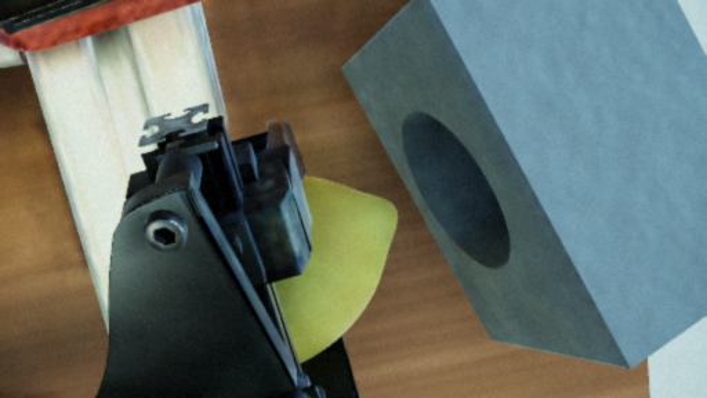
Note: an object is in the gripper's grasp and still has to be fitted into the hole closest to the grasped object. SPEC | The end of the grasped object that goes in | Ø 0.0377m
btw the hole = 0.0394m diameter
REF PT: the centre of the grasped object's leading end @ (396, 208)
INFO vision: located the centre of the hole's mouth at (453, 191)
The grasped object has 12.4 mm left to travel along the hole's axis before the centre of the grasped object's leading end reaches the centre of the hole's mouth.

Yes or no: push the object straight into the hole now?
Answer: No. Swing the object's rear end 4° toward the bottom of the picture and 11° to the near side, pivoting on its leading end. Move the object 3.2 mm toward the bottom of the picture and 2.7 mm to the near side. Then guide it straight in.
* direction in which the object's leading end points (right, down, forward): [0.89, -0.45, 0.06]
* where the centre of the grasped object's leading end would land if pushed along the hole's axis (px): (442, 181)
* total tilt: 12°
